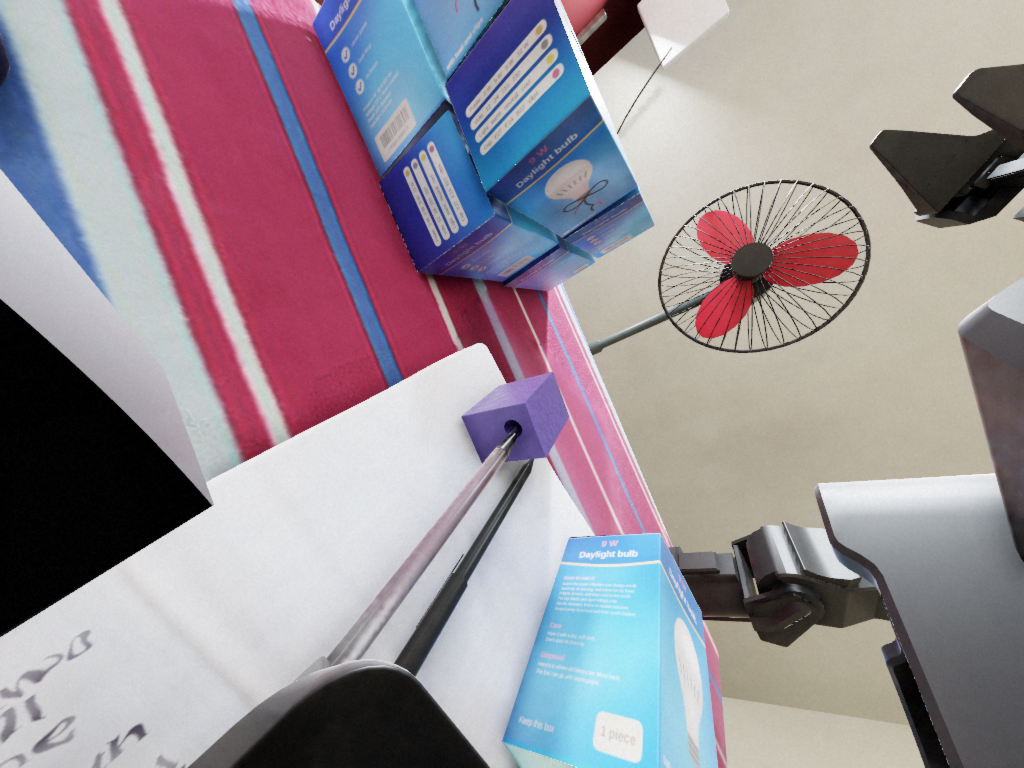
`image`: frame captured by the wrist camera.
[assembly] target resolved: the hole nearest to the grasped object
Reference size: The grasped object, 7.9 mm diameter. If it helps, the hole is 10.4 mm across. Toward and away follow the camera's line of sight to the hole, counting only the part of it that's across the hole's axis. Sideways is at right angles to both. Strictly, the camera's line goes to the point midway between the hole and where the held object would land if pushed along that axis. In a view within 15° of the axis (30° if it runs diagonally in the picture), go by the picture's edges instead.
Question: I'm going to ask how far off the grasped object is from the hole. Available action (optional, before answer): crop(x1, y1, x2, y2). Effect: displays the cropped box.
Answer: crop(470, 380, 570, 480)
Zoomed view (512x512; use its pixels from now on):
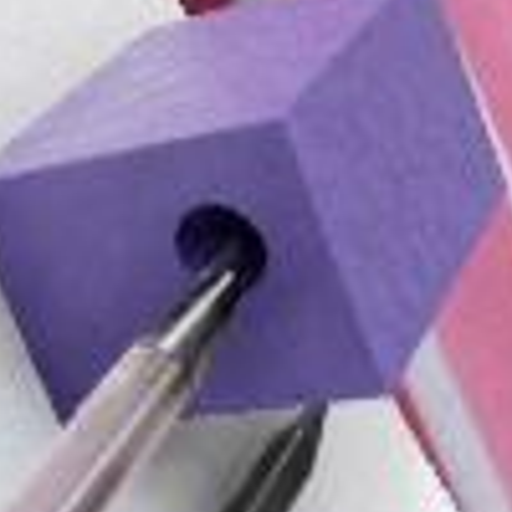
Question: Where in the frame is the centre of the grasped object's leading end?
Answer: (229, 281)
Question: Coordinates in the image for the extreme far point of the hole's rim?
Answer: (195, 280)
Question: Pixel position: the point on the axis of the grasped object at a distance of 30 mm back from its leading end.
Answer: (88, 465)
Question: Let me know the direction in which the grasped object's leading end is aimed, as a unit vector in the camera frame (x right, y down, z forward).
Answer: [0.42, -0.41, 0.81]
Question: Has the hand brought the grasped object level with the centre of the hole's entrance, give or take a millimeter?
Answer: yes
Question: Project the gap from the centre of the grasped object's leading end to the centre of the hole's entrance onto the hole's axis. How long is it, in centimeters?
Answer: 0.1 cm
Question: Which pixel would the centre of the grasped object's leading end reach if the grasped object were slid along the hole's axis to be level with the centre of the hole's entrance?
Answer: (232, 277)
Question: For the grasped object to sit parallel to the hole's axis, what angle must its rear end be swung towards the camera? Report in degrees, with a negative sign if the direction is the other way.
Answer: 4
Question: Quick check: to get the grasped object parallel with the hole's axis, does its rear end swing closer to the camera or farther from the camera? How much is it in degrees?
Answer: closer, 4 deg
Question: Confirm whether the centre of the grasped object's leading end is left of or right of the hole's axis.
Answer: right
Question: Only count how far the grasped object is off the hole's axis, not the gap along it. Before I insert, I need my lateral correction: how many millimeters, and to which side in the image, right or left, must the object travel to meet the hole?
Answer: 3 mm, left
